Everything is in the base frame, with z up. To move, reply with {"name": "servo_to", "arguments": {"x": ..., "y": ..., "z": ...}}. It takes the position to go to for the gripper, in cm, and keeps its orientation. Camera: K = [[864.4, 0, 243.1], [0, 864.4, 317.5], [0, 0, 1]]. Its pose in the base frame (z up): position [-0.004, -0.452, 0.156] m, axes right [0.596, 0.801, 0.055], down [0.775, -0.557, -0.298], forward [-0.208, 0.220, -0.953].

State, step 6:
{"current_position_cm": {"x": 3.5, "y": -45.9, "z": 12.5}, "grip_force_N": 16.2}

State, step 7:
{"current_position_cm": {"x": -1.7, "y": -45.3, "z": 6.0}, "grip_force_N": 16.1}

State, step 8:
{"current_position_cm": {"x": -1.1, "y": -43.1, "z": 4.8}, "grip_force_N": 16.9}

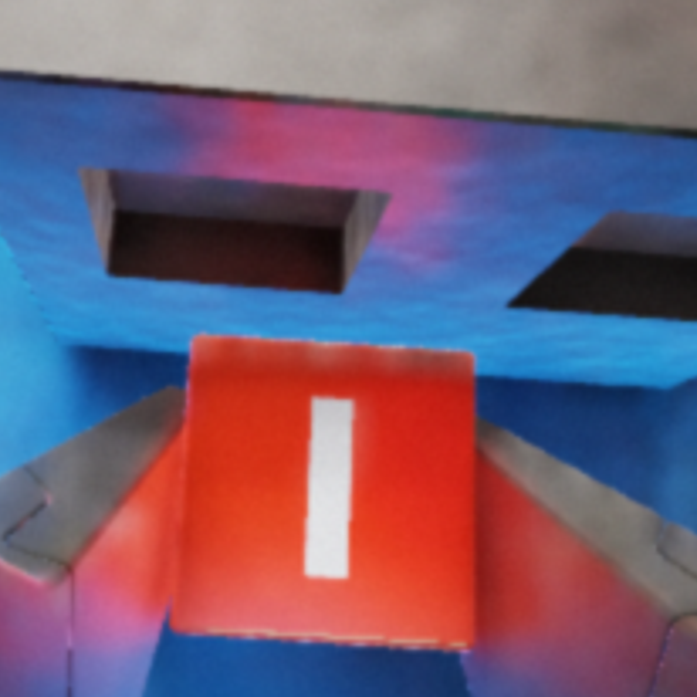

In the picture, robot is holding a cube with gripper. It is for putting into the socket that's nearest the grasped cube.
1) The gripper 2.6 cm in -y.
{"name": "servo_to", "arguments": {"x": -1.1, "y": -45.7, "z": 4.8}}

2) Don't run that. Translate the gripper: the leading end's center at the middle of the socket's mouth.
{"name": "servo_to", "arguments": {"x": -3.1, "y": -43.0, "z": 4.8}}

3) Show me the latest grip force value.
16.9 N
